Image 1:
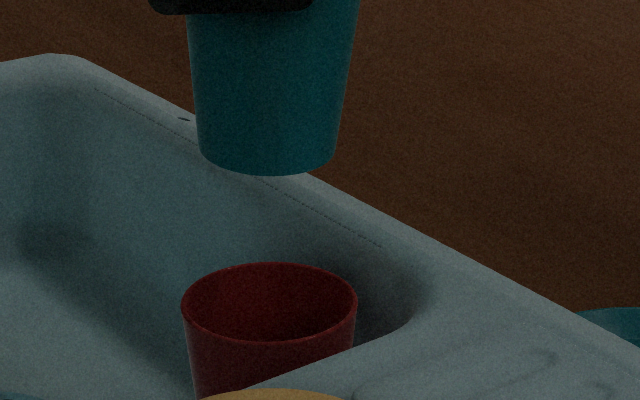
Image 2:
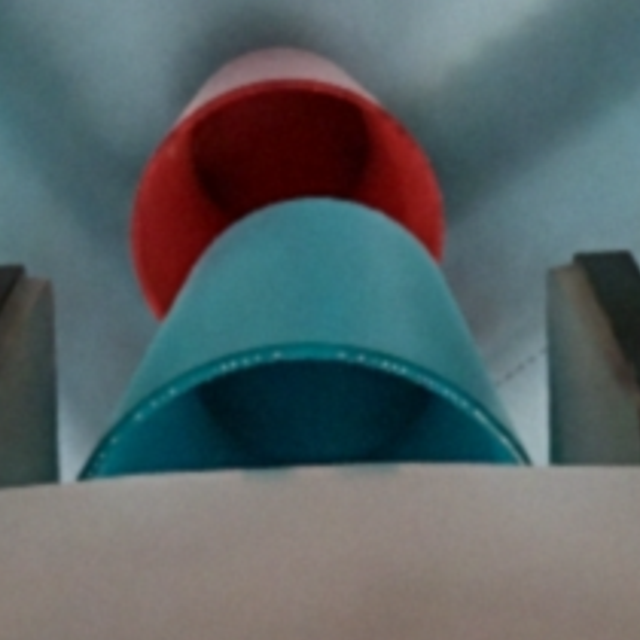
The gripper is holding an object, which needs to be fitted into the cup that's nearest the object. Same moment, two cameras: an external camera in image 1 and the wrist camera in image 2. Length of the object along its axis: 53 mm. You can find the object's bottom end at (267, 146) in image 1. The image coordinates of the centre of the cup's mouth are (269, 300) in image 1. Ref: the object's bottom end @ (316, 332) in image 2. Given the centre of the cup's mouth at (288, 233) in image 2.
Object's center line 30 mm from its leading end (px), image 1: (271, 21)
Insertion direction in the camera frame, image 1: [0.01, 0.91, 0.41]
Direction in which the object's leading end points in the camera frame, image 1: [-0.05, 0.89, 0.45]
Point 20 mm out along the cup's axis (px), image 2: (293, 280)
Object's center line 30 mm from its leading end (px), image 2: (312, 457)
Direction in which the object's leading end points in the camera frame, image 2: [-0.02, -0.13, 0.99]
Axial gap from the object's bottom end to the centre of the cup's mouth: 38.1 mm
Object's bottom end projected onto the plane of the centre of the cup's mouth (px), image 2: (303, 234)
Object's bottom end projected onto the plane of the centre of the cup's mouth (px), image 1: (270, 296)
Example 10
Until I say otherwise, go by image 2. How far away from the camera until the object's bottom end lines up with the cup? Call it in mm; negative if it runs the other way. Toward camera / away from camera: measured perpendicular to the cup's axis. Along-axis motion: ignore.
-0.4
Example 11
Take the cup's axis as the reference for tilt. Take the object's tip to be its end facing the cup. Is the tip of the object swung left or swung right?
It's swung right.
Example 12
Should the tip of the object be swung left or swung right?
It should be swung left.
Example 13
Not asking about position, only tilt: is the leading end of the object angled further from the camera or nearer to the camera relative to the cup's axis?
Nearer
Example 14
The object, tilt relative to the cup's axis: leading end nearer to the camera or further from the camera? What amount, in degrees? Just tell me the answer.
Nearer, 2.6°
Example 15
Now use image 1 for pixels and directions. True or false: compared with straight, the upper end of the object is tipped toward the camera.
True
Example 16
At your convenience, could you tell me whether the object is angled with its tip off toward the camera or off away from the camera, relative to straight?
Away
